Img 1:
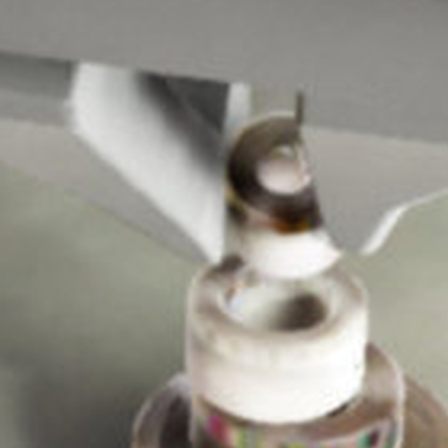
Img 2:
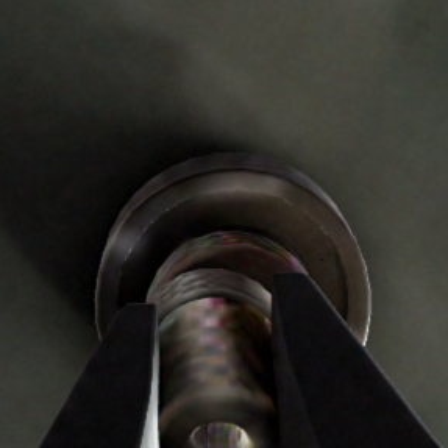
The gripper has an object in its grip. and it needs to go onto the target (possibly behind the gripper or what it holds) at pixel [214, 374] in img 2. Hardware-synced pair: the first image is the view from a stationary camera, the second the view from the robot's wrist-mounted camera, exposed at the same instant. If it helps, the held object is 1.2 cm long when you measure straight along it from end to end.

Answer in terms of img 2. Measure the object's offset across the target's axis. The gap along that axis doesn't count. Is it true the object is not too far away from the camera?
Yes
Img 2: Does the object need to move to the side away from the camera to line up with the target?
Yes
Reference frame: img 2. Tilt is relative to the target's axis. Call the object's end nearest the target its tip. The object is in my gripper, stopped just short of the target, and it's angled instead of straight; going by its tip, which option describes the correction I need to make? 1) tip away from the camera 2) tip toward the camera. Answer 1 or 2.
1
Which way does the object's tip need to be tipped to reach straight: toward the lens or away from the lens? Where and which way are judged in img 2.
Away from the lens, by 26°.
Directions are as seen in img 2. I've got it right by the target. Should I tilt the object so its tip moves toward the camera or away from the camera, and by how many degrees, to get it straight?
Tip away from the camera, 26°
